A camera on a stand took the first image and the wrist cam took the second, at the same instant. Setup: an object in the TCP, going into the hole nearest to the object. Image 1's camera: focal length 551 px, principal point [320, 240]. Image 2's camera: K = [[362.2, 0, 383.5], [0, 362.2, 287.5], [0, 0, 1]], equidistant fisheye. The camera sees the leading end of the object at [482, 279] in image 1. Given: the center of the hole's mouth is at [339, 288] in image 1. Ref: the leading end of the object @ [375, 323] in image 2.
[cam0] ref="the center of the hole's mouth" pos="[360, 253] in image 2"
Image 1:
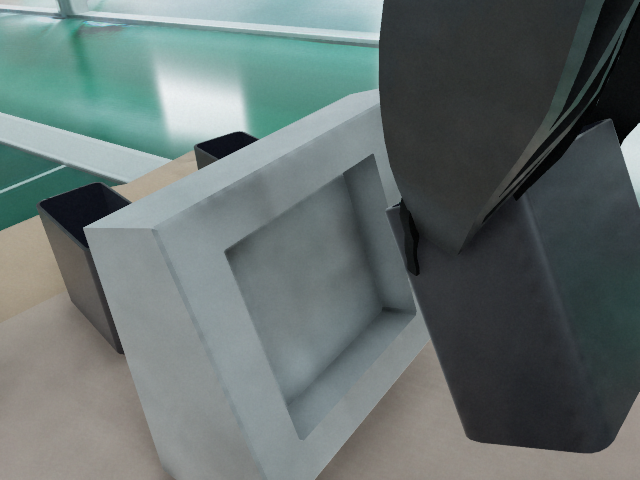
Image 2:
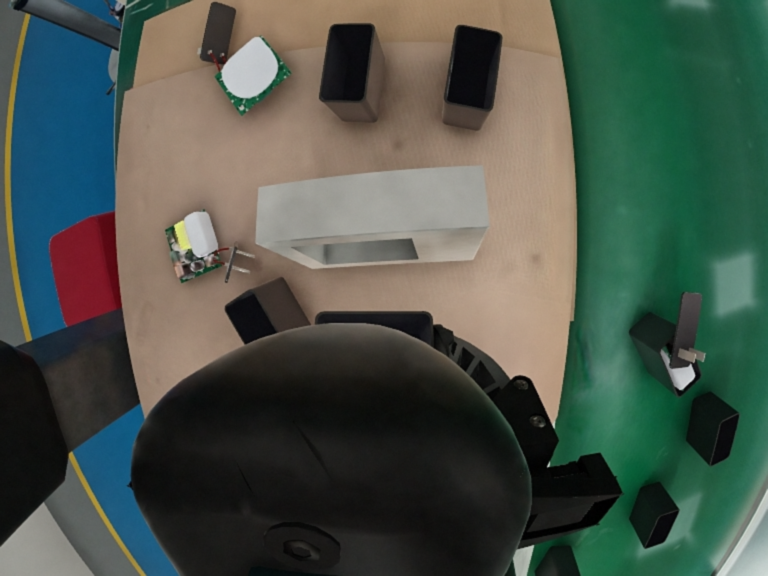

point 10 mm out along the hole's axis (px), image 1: [369, 291]
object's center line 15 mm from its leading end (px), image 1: [545, 270]
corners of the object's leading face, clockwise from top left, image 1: [378, 211], [498, 153], [557, 328], [462, 441]
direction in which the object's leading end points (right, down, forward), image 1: [-0.67, 0.18, 0.73]
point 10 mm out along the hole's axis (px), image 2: [361, 271]
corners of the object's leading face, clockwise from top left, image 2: [317, 311], [430, 310], [420, 332], [332, 332]
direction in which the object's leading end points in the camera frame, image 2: [0.00, -0.95, 0.32]
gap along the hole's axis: 38 mm
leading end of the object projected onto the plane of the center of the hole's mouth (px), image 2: [373, 252]
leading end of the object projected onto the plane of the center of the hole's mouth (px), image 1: [353, 270]
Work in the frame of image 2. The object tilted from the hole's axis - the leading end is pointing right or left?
right
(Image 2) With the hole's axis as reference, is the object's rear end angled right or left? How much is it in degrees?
2° left
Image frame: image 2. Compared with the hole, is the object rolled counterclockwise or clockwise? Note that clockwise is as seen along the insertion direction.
clockwise
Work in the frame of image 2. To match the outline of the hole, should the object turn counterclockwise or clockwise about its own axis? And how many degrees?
9° counterclockwise
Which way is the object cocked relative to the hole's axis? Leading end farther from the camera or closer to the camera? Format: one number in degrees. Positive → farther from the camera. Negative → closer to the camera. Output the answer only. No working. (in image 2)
+12
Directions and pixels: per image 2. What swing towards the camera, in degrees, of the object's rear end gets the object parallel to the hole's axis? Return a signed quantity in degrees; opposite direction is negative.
-12
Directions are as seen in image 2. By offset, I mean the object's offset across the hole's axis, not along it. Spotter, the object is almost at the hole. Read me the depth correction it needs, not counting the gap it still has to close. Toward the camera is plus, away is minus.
-3 mm
